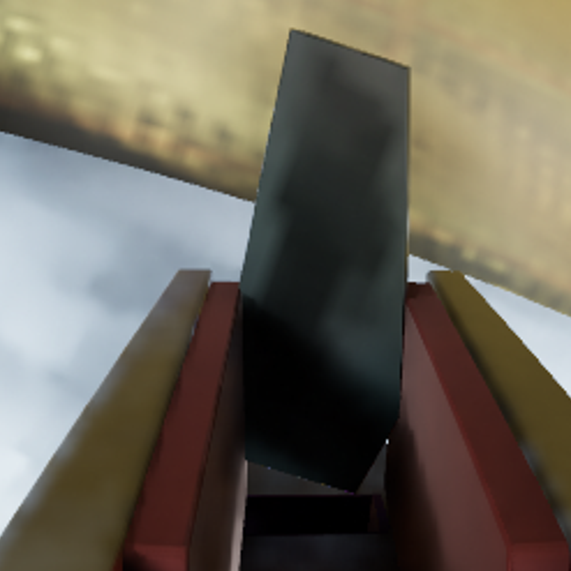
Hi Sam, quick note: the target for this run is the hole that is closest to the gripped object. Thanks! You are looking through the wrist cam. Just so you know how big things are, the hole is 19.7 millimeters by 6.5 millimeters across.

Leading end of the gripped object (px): (314, 481)
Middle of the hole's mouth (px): (284, 514)
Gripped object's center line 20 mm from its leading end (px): (326, 297)
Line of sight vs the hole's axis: 52 degrees
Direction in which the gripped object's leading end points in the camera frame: [-0.02, 0.94, 0.35]
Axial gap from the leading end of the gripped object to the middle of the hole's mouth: 4.5 mm
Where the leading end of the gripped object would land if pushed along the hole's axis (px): (312, 516)
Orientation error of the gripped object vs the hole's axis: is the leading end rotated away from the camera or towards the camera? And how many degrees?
0 degrees
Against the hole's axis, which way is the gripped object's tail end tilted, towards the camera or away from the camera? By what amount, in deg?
0 degrees
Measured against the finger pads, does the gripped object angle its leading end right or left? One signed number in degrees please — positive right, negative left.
-2
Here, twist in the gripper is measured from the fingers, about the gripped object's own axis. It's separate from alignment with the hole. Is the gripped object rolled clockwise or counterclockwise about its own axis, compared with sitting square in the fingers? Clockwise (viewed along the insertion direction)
Clockwise
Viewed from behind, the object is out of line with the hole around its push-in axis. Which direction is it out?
Clockwise
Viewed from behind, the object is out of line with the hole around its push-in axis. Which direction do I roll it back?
Counterclockwise
